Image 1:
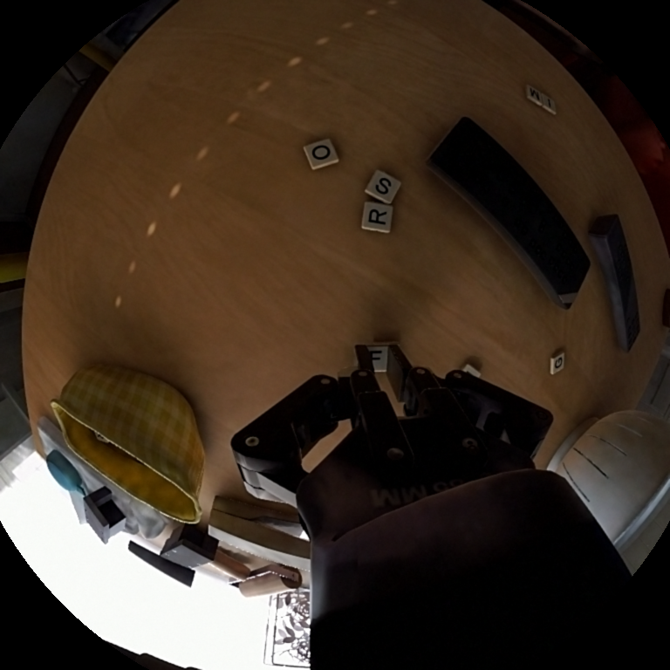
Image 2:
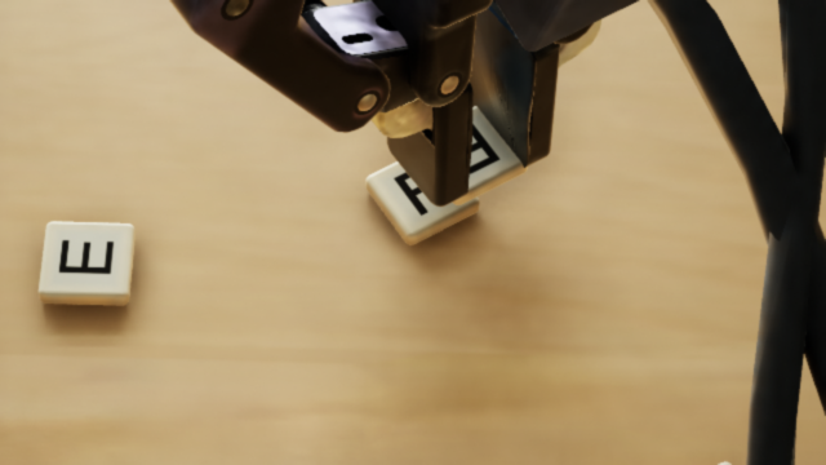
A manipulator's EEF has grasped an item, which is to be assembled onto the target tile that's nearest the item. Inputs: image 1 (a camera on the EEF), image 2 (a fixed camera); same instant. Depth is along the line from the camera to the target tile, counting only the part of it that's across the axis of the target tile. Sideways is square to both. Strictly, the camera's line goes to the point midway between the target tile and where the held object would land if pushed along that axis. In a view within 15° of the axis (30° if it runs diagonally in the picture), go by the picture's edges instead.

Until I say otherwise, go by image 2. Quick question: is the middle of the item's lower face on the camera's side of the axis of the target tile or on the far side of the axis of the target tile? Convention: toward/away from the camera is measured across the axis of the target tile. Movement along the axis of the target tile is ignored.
far side
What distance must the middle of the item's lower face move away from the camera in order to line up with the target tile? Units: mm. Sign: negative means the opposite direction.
-4.2
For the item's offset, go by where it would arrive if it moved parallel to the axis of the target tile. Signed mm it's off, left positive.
-9.2 mm
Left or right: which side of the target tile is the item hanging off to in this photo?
right
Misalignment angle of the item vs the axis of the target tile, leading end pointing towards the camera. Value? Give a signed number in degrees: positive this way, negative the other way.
0
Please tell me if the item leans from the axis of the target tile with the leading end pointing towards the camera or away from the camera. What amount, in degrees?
0°
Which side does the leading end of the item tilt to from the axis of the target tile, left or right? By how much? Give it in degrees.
0°
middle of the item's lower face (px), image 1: (374, 356)
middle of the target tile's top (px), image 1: (386, 355)
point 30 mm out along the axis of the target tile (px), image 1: (397, 373)
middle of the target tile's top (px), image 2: (423, 188)
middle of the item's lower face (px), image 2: (469, 159)
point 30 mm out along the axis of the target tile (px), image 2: (430, 107)
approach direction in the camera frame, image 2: [-0.05, 0.53, 0.84]
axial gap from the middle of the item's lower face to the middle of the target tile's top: 7.0 mm
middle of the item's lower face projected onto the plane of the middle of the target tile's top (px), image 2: (466, 177)
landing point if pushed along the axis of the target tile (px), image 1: (372, 353)
